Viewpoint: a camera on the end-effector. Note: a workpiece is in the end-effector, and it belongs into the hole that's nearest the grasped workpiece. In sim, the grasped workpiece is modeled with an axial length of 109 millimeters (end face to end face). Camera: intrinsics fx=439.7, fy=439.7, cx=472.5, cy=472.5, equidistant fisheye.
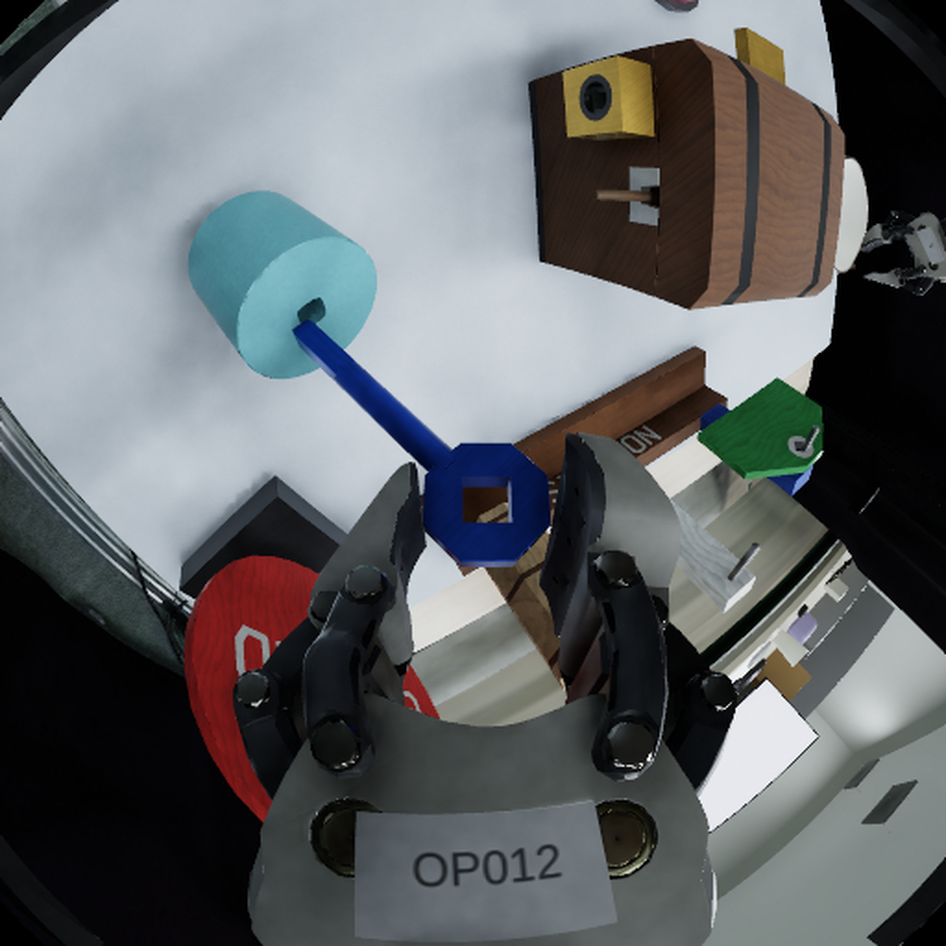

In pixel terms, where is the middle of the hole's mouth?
(312, 313)
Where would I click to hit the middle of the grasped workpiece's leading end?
(301, 329)
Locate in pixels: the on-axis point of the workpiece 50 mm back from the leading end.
(386, 410)
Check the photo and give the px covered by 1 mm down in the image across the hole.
2.7
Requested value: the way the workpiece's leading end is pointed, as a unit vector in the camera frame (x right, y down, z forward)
[-0.71, -0.65, 0.26]
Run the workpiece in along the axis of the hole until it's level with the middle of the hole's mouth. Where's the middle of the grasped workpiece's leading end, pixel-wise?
(297, 326)
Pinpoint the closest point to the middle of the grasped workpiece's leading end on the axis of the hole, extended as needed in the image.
(315, 316)
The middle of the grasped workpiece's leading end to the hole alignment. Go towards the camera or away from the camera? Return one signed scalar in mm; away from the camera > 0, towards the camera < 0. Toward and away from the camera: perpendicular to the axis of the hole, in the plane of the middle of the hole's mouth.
0.4
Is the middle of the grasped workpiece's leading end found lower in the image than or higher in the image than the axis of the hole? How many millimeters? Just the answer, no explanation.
lower, 7.1 mm
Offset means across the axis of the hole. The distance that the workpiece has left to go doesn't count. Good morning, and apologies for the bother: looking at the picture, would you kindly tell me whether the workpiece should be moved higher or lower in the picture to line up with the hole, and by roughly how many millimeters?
Higher, by 7.1 mm
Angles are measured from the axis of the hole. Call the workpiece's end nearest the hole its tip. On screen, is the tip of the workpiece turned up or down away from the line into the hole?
down
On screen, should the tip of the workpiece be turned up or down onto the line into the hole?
up
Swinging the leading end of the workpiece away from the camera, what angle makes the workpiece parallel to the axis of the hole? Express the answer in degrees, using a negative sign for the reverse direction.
1
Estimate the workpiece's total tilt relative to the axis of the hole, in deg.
2°
